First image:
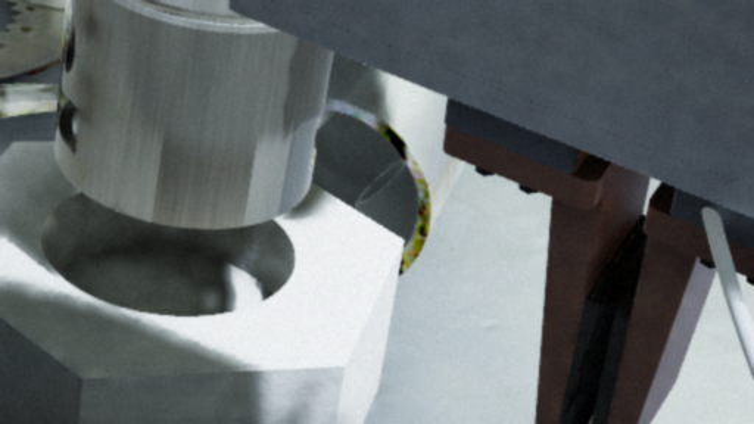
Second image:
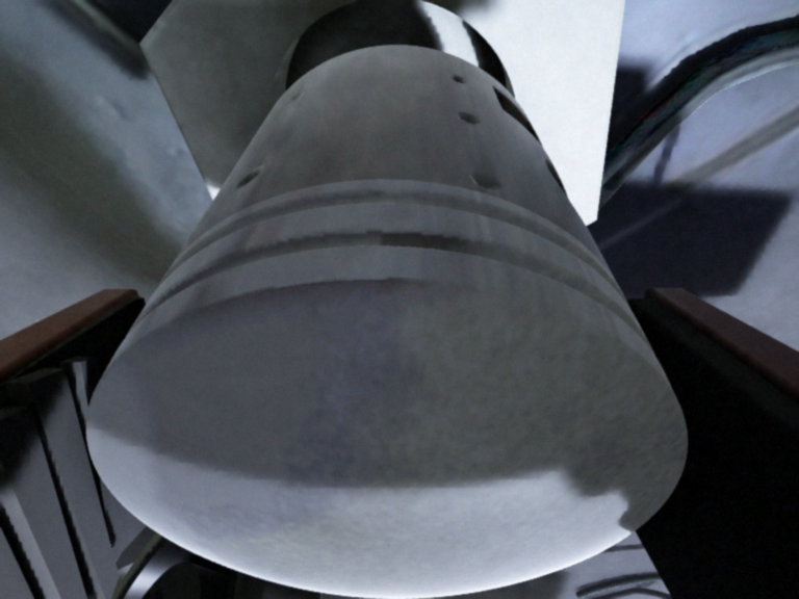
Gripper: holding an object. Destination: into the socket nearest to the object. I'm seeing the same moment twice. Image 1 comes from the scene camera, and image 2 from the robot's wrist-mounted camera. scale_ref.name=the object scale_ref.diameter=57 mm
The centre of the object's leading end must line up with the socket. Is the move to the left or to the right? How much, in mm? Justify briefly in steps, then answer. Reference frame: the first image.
Leading end at (184, 160), socket at (169, 245)
Gap along the axis ≈ 24.2 mm
Pushed straight in, it lands at (173, 253)
Its miss has a component of 5.0 px to the right
Scale that way ≈ 4.41 px/mm
Offset = 5.0 / 4.41 = 1.1 mm
Final answer: left, 1.1 mm

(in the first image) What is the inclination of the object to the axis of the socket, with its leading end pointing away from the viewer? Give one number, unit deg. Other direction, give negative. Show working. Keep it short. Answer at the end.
If it were straight, the object would be seen about 60° from end-on
It's seen about 60° from end-on
Its rear end leans 60 - 60 = 0°
Final answer: 0

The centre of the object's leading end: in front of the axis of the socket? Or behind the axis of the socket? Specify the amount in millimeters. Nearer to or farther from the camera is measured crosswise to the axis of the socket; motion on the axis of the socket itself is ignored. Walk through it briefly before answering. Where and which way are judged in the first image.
The first image: leading end at (184, 160), socket at (169, 245)
The second image: leading end at (397, 203), socket at (392, 142)
Let g be the gap along the axis, d the offset away from the first image's camera, and s the offset to the right in the first image
s ≈ 1.1 mm
In the first image it looks 18.9 mm out along the axis: 0.85 g + 0.53 d = 18.9
In the second image it looks 11.3 mm out along the axis: 0.39 g - 0.79 d - 0.48 s = 11.3
Solving: g = 24.1 mm, d = -3.1 mm
Final answer: in front, 3.1 mm
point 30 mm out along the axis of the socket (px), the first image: (182, 130)
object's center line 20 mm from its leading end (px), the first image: (195, 81)
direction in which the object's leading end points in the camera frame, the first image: [-0.17, 0.85, 0.50]
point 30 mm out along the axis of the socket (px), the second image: (383, 207)
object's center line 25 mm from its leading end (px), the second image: (394, 282)
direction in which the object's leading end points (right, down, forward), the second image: [0.02, -0.65, 0.76]
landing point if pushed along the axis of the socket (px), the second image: (401, 152)
